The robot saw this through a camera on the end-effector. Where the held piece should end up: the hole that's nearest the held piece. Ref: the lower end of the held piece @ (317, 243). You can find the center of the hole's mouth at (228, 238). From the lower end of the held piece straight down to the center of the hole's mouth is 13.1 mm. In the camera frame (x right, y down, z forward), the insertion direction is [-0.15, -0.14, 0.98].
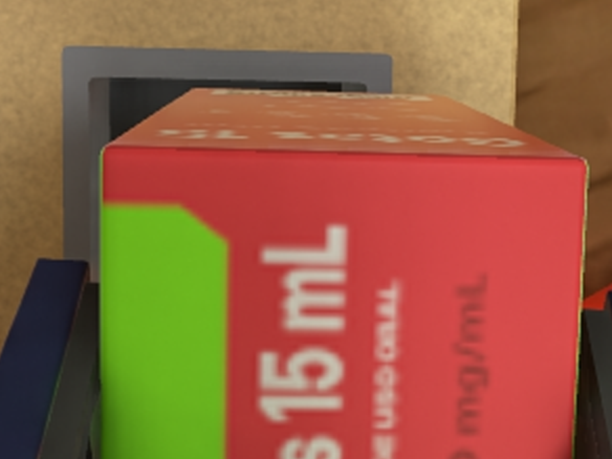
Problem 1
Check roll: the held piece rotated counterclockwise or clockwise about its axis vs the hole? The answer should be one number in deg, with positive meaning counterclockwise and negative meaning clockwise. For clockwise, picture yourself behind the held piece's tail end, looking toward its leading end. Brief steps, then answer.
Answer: Across its leading end, its midline runs from (188, 240) to (443, 245)
Matched to the hole, that would run from (188, 241) to (443, 244)
So it's rolled about 0°
=> 0

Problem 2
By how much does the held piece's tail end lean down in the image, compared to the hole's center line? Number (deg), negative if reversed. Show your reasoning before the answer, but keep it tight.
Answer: Leading end at (317, 243)
50 mm back along its center line: (327, 322)
If it were straight, that would be at (355, 320)
The difference has a component of 1.5 px down in the image
At about 10.26 px/mm, that's 1.5 / 10.26 = 0.1 mm
Its tail end leans asin(0.1 / 50) = 0° that way
=> 0

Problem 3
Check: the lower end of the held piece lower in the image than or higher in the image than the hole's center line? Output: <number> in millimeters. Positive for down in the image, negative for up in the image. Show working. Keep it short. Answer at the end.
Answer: Leading end at (317, 243), hole at (228, 238)
Gap along the axis ≈ 13.1 mm
Pushed straight in, it lands at (310, 229)
Its miss has a component of 7.9 px up in the image
Scale that way ≈ 7.14 px/mm
Offset = 7.9 / 7.14 = 1.1 mm
=> -1.1

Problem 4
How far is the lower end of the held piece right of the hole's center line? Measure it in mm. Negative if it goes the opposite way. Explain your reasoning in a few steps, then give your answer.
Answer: Leading end at (317, 243), hole at (228, 238)
Gap along the axis ≈ 13.1 mm
Pushed straight in, it lands at (310, 229)
Its miss has a component of 81.8 px right
Scale that way ≈ 7.25 px/mm
Offset = 81.8 / 7.25 = 11.3 mm
=> +11.3

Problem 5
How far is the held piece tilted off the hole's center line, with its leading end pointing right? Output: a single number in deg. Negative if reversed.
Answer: +3
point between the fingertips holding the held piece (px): (341, 413)
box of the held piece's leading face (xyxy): [187, 87, 449, 390]
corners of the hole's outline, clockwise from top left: (88, 76), (367, 82), (360, 391), (91, 394)
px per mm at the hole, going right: 7.3
